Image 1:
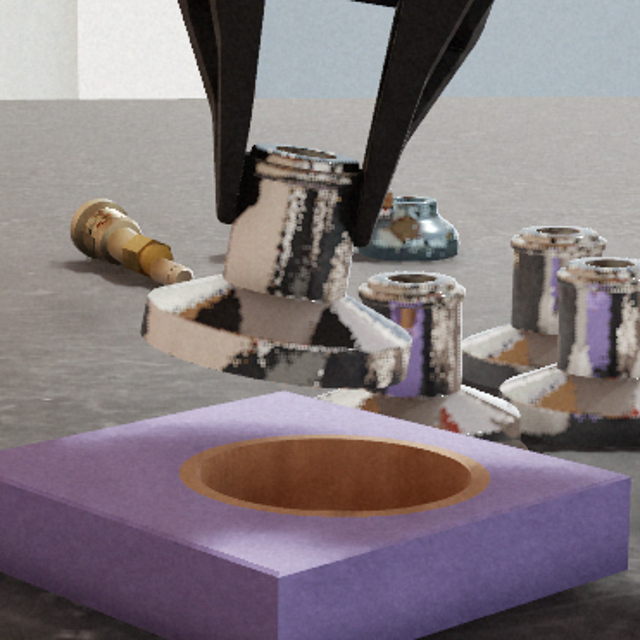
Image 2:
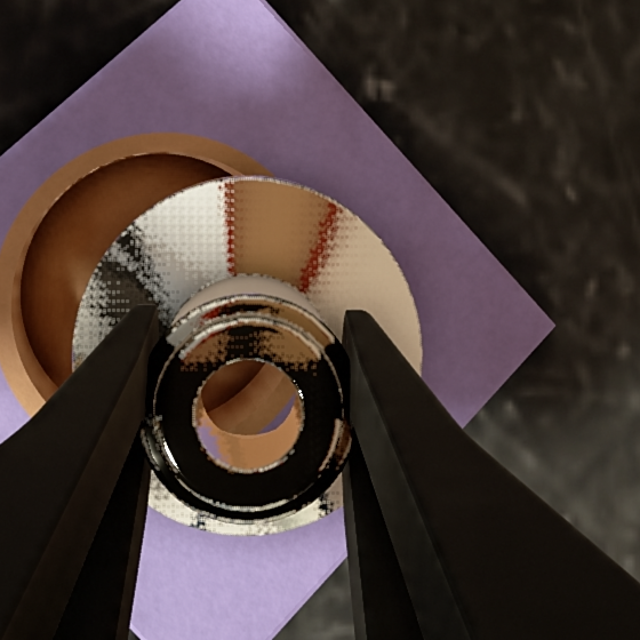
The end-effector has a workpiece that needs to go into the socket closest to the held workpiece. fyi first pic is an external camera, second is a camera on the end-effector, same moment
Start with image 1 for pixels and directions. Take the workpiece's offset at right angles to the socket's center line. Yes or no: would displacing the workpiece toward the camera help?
Yes

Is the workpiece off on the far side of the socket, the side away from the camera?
Yes

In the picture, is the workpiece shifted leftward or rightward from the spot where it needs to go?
It's shifted leftward.

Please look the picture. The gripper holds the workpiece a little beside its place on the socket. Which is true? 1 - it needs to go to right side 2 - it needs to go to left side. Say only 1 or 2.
1

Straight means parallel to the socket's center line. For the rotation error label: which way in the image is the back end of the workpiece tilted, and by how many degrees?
Right, 9.3°
